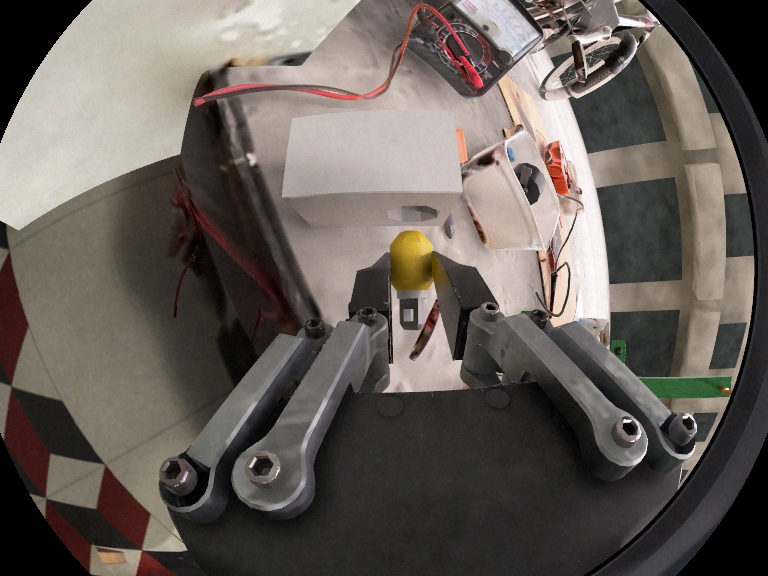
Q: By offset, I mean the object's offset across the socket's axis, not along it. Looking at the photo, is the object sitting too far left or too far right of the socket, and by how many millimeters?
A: Too far left, 1.6 mm
